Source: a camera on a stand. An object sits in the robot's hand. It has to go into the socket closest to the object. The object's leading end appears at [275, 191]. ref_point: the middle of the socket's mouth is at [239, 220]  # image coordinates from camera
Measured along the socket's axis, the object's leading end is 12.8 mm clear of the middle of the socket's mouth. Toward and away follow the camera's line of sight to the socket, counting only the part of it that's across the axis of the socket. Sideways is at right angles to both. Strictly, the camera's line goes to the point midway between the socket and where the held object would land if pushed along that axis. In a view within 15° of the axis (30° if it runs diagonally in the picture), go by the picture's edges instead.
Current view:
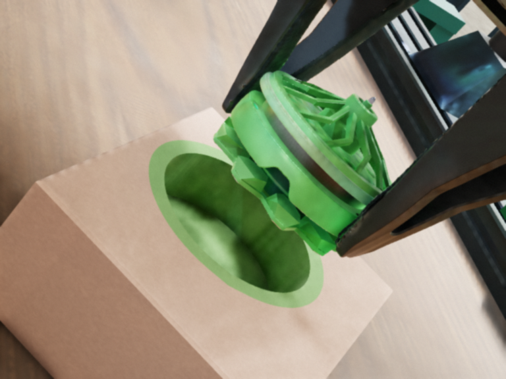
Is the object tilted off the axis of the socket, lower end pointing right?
No
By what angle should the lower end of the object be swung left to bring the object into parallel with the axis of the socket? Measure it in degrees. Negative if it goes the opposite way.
-3
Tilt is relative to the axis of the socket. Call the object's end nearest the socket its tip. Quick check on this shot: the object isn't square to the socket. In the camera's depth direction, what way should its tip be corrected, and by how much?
Away from the camera, 11°
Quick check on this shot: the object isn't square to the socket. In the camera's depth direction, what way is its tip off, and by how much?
Toward the camera, 11°
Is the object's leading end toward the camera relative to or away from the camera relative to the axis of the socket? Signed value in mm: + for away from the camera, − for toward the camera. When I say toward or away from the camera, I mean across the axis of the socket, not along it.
3.6
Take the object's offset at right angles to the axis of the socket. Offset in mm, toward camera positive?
-3.6 mm
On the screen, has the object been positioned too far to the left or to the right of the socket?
It has been positioned too far to the right.
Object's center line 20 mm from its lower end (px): [326, 143]
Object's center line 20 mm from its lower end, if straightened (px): [320, 143]
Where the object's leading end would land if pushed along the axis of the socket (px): [247, 220]
